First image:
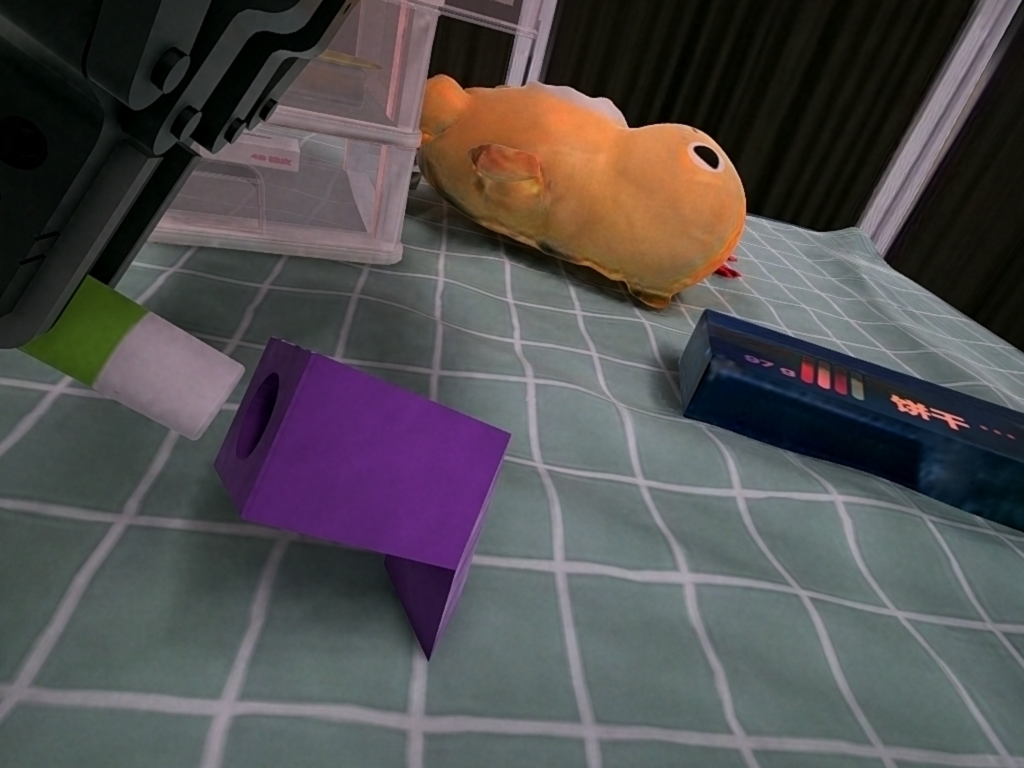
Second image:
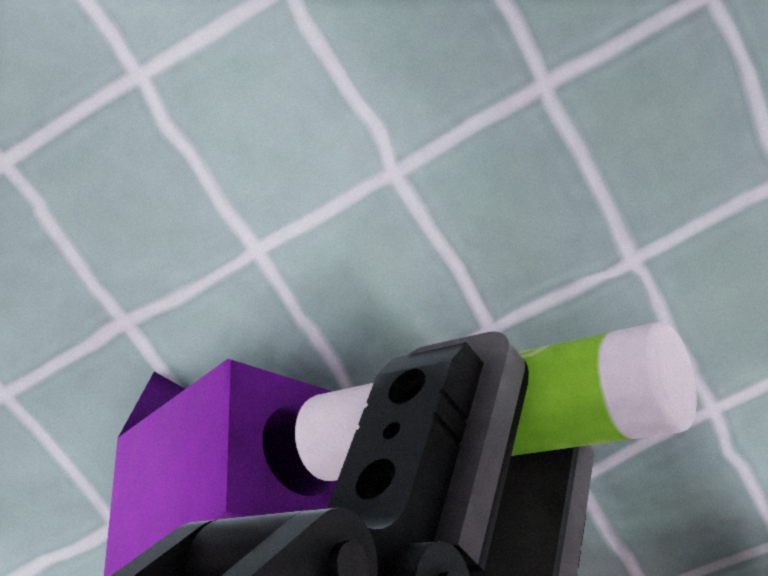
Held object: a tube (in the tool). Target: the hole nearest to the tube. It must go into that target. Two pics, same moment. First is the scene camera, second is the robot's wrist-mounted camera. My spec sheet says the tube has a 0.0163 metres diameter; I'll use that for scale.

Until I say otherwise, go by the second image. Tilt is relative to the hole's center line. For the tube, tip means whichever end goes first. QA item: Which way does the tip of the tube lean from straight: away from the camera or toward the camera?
The tip leans 3° toward the camera.
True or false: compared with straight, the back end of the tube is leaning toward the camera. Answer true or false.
false
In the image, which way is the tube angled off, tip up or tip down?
Tip up
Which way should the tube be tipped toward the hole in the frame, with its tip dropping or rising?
dropping
